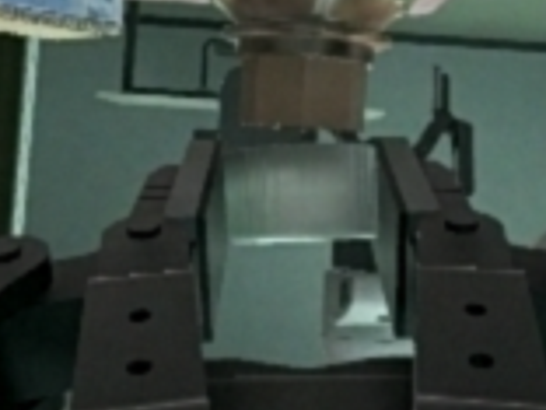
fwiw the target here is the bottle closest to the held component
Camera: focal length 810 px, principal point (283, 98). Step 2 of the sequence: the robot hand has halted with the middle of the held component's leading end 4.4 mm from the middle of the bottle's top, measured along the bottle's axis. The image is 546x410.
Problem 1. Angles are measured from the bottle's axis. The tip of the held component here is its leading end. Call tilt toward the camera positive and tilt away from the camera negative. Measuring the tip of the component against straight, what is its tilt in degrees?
-6.8°
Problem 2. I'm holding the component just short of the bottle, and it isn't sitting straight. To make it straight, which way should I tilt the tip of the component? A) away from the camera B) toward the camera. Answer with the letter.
B
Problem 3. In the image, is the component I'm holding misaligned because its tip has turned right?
No
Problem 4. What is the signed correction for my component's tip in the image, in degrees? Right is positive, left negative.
6.4°
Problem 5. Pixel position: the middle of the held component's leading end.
(299, 152)
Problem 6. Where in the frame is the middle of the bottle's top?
(301, 128)
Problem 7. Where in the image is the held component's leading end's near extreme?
(299, 142)
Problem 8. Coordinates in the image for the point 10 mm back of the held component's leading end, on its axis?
(302, 205)
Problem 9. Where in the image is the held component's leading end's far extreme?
(300, 160)
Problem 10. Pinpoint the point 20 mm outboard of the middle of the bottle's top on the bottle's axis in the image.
(294, 235)
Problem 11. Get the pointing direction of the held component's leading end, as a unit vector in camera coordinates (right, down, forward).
[-0.04, -0.98, 0.18]
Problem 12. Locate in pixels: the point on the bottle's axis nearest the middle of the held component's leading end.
(299, 152)
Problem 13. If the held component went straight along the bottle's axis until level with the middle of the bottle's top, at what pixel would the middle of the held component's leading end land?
(301, 128)
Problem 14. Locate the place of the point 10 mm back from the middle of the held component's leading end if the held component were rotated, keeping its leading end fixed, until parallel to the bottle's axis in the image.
(296, 205)
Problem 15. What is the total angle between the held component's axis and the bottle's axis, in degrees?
9.3
